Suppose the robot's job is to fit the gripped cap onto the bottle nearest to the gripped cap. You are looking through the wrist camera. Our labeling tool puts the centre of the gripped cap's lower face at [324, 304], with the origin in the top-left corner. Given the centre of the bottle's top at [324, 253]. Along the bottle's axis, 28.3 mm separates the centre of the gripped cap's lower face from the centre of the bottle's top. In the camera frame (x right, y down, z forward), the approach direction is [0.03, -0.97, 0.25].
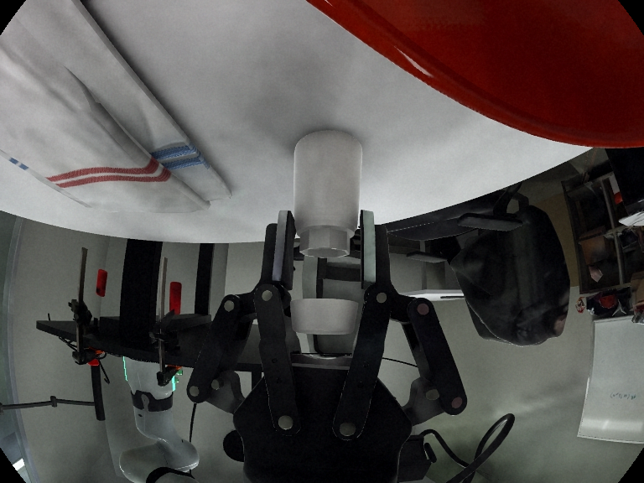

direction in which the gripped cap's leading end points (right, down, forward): [0.03, -0.93, 0.37]
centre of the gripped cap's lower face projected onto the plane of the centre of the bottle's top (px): [325, 246]
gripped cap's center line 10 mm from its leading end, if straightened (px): [323, 324]
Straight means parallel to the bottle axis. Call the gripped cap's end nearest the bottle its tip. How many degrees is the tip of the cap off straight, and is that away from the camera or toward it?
7°, away from the camera
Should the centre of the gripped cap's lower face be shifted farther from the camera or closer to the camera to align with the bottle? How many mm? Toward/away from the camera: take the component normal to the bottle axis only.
Hard to tell from this view: probably between 9.0 mm farther and 20.0 mm farther. A closer look or another angle would help.
